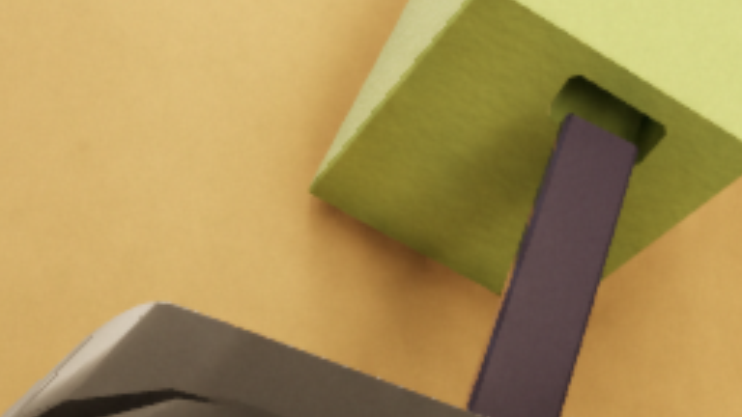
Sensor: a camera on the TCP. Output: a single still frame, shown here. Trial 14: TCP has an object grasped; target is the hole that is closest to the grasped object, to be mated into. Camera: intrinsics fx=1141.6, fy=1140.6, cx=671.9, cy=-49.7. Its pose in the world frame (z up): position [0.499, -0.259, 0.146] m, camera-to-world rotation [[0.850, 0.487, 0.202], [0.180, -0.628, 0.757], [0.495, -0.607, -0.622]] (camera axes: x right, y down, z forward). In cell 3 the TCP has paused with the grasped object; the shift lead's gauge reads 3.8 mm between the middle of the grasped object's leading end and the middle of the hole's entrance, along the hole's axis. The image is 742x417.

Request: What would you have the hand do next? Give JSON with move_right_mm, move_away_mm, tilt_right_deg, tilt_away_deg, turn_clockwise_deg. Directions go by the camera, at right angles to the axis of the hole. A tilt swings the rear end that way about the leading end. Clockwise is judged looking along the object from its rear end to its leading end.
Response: {"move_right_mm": 0.2, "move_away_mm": 2.4, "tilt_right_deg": 1, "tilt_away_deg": -12, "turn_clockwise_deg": 3}
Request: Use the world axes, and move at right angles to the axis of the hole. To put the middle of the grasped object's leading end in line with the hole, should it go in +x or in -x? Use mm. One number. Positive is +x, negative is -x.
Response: 0.9
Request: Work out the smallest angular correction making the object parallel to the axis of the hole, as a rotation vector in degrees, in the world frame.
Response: [-12, 0, -3]
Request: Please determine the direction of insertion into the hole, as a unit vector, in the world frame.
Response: [0.00, 1.00, 0.00]
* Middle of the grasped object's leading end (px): [600, 133]
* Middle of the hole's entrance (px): [606, 121]
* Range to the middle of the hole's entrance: 13.3 cm
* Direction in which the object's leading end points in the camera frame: [0.24, -0.76, 0.60]
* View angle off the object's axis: 63°
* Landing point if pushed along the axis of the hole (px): [608, 108]
